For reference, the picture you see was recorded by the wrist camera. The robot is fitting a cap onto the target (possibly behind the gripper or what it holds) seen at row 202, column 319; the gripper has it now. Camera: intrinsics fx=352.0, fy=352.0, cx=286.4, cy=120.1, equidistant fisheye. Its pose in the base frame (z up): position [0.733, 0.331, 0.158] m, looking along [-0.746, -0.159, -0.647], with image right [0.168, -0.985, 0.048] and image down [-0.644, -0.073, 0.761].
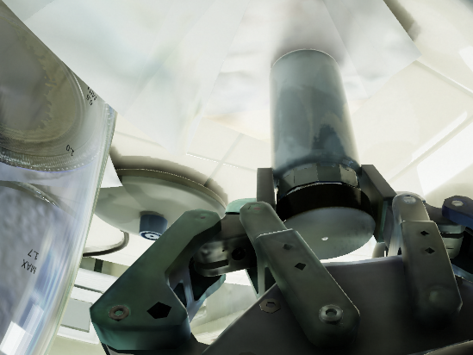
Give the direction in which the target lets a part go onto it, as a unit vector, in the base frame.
[0.00, 0.00, -1.00]
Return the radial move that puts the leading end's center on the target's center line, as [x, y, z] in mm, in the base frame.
[0.0, 0.1, 0.0]
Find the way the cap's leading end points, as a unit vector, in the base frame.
[-0.15, -0.01, -0.99]
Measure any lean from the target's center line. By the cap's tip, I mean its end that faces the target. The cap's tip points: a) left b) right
a
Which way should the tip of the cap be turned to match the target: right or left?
Right
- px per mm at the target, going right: 2.2
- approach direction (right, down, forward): [-0.05, -0.76, 0.65]
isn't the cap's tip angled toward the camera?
no
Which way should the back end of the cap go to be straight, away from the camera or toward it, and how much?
Away from the camera, 8 degrees.
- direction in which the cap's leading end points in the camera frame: [-0.06, -0.65, 0.75]
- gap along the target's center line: 6.0 mm
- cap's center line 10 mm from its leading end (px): (324, 233)
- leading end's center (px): (321, 214)
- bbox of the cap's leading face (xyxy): [270, 182, 370, 239]
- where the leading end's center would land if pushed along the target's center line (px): (319, 202)
